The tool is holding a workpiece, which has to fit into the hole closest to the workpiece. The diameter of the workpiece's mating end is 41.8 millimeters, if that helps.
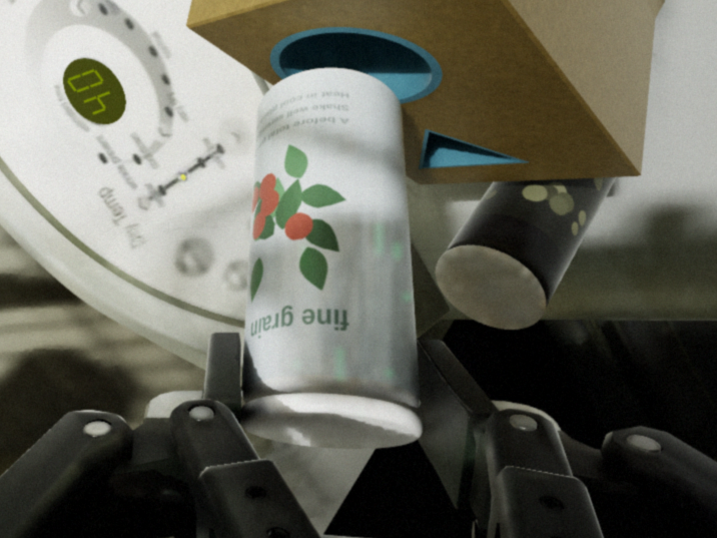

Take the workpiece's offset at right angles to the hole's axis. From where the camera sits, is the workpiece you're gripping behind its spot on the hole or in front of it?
Behind
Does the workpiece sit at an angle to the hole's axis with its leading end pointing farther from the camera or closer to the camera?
Farther
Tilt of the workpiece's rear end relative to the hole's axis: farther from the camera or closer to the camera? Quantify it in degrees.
15 degrees closer
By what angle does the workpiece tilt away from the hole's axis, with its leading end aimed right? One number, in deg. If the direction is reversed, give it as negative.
-8
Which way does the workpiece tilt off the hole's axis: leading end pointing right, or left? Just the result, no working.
Left
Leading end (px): (328, 111)
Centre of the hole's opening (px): (353, 70)
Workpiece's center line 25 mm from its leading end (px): (327, 185)
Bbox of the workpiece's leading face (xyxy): [258, 65, 399, 150]
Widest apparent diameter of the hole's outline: 153 px
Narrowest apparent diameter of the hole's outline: 68 px
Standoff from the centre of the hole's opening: 12 mm
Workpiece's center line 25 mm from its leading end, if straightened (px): (313, 193)
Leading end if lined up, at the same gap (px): (346, 108)
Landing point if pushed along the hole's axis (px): (334, 75)
